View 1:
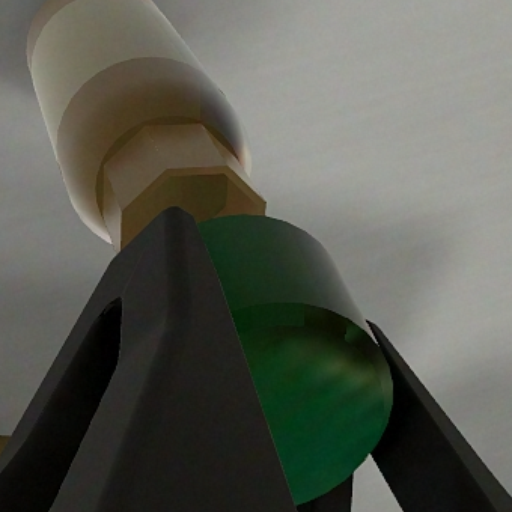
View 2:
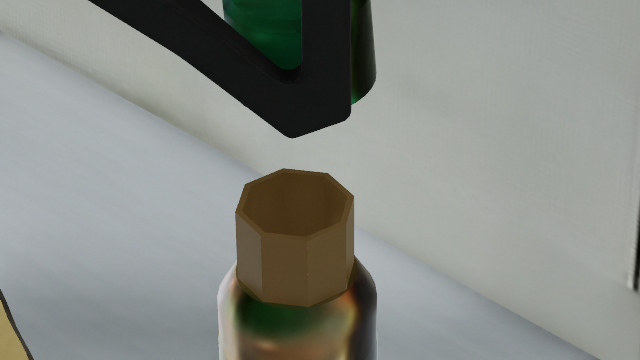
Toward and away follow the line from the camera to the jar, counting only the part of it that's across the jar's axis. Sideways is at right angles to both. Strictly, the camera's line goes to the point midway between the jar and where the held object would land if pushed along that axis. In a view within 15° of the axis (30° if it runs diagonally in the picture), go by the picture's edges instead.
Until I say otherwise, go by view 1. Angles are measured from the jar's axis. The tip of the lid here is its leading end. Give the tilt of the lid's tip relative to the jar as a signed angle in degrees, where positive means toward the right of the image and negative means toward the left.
+5°

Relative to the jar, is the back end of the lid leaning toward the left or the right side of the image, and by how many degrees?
Toward the left side, 5 degrees

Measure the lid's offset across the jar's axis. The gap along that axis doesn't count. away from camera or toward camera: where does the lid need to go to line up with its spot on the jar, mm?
away from camera, 4.5 mm

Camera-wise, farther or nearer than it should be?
Nearer

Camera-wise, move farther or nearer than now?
Farther
